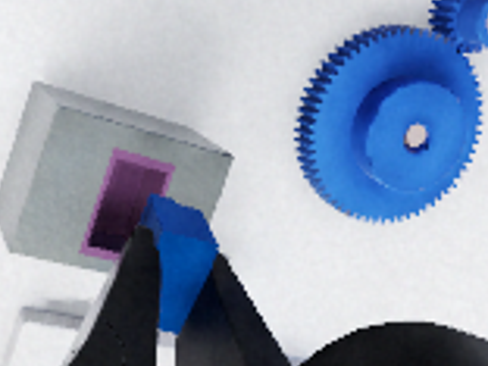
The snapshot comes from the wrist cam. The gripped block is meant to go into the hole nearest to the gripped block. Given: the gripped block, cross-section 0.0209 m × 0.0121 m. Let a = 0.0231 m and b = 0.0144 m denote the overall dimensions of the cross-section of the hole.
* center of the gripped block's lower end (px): (154, 230)
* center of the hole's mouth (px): (127, 209)
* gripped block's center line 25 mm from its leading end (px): (173, 283)
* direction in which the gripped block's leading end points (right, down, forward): [-0.16, -0.35, 0.92]
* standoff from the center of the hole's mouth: 20.6 mm
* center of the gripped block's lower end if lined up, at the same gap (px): (152, 237)
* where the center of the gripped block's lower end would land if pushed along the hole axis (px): (129, 201)
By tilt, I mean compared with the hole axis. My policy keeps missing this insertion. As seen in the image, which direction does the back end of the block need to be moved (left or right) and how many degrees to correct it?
Right, 9 degrees
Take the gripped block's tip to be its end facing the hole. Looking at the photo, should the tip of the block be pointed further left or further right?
It should be pointed further left.
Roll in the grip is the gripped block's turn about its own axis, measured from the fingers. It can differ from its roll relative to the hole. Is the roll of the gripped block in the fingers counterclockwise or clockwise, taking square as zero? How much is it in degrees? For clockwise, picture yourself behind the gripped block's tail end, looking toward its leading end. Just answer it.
counterclockwise, 5°
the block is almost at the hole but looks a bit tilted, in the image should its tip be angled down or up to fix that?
its tip should be angled down.
